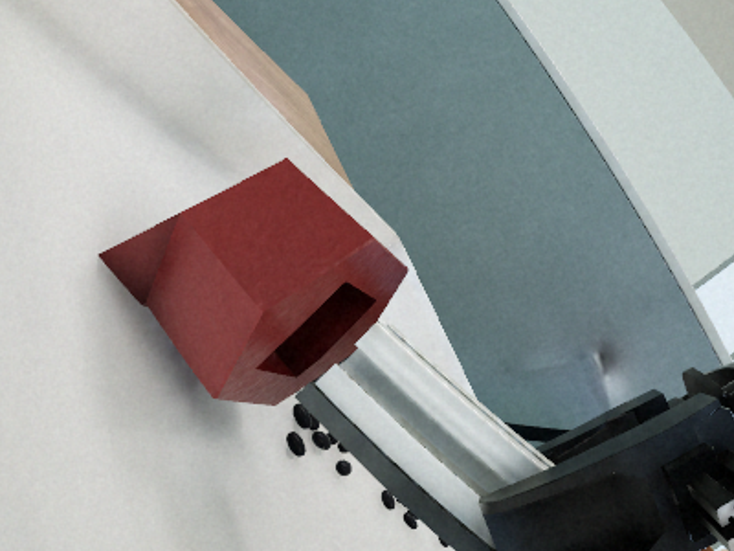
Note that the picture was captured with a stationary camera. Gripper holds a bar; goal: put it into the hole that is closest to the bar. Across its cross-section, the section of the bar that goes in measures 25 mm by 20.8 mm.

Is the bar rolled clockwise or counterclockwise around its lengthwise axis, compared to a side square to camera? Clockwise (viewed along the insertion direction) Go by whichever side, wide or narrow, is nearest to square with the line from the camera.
counterclockwise

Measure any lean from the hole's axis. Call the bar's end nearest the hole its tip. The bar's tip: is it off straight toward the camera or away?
Toward, by 8°.

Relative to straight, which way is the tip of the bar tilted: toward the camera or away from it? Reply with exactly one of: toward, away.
toward

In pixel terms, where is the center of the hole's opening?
(320, 333)

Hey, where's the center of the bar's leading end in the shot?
(345, 358)

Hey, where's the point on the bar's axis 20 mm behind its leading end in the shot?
(406, 417)

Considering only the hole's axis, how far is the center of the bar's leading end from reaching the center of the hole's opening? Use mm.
8.2 mm

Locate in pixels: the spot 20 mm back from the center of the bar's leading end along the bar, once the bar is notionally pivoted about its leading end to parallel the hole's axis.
(404, 417)

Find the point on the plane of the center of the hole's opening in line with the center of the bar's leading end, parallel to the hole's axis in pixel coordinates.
(323, 335)
